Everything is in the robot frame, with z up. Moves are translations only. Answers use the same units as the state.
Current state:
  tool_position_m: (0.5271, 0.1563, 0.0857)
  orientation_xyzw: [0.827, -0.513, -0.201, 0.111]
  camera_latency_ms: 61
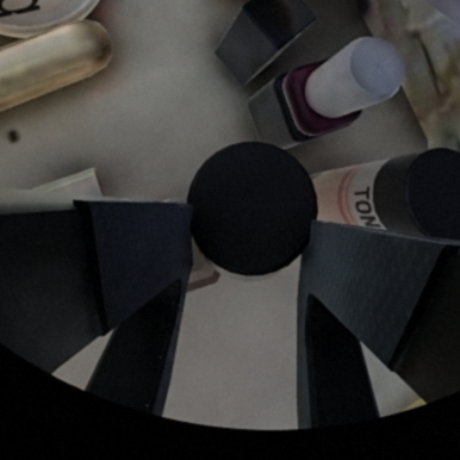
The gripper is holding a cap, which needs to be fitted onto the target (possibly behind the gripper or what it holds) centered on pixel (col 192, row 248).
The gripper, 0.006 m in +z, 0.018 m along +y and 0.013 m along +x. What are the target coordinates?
(0.5401, 0.1743, 0.0917)
